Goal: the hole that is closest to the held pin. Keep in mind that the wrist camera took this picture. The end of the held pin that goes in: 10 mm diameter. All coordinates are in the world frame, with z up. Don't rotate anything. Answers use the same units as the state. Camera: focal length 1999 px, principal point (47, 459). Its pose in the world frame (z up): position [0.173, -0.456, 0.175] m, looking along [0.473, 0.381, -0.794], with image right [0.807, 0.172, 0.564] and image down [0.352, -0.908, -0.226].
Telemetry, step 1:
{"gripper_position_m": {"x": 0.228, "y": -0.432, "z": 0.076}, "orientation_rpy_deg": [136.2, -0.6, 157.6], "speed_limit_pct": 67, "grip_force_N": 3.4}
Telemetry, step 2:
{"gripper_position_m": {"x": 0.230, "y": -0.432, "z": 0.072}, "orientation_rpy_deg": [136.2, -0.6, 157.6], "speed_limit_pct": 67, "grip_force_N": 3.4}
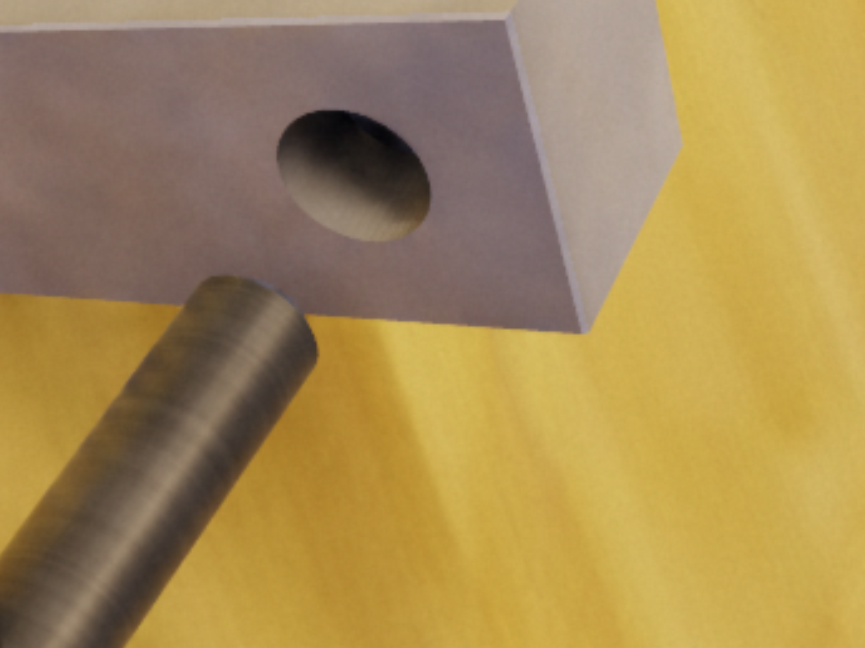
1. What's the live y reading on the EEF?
-0.432 m
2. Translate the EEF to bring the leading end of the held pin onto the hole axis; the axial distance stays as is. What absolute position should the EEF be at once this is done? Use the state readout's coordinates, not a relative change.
{"x": 0.231, "y": -0.433, "z": 0.069}
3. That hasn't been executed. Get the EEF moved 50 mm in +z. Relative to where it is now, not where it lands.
{"x": 0.000, "y": 0.000, "z": 0.050}
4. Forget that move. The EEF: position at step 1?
{"x": 0.228, "y": -0.432, "z": 0.076}
